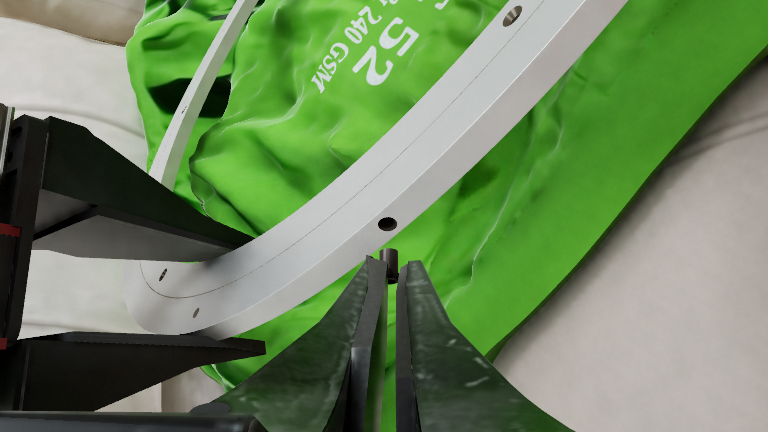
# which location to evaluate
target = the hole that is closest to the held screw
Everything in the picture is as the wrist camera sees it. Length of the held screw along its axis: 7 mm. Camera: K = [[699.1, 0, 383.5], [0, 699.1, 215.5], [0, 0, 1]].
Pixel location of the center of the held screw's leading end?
[388, 251]

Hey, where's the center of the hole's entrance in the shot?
[387, 224]

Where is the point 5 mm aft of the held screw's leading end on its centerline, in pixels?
[388, 272]

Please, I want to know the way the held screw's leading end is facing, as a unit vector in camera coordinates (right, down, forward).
[-0.01, -0.90, 0.44]

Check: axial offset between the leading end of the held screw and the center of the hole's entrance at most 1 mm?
no

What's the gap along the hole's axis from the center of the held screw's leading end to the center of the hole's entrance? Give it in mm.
8.5 mm

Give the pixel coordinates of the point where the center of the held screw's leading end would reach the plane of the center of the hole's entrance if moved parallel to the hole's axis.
[387, 226]

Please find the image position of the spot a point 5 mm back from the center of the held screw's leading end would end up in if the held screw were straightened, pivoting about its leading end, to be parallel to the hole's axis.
[389, 268]

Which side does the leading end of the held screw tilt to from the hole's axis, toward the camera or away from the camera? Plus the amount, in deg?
toward, 22°

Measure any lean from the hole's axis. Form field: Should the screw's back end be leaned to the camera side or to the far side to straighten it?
The back end should be leaned 22° to the camera side.

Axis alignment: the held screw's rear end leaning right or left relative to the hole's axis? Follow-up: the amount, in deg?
left, 1°

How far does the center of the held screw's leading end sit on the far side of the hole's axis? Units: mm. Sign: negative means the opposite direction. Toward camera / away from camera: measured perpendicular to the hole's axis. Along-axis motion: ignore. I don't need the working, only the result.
0.6
